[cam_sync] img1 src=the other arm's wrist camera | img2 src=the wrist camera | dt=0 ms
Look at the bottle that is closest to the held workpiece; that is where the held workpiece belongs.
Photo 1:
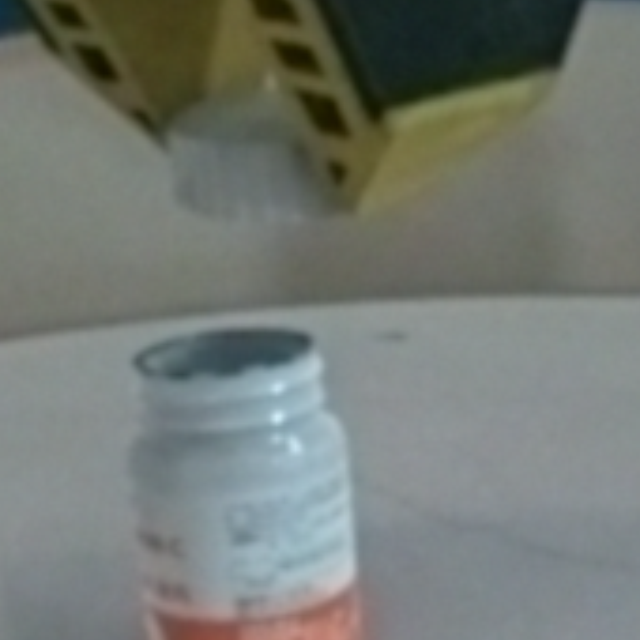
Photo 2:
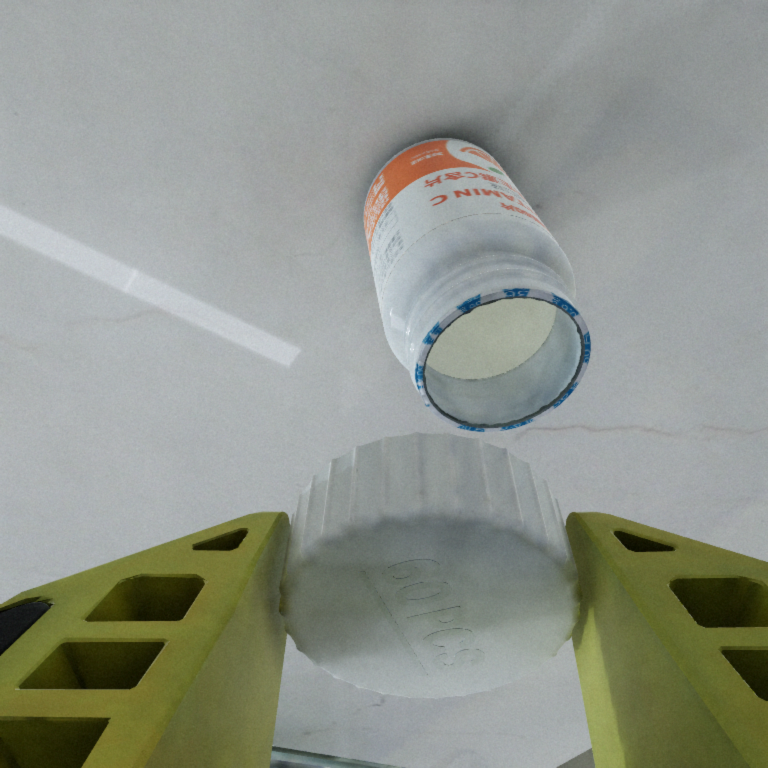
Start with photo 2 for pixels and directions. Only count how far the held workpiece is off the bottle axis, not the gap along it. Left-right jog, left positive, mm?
-21.8 mm
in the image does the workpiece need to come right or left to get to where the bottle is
right
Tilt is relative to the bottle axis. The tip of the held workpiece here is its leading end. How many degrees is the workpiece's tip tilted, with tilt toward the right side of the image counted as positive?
6°
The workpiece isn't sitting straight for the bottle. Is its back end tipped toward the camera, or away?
Toward
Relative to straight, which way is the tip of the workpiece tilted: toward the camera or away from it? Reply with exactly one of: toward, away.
away
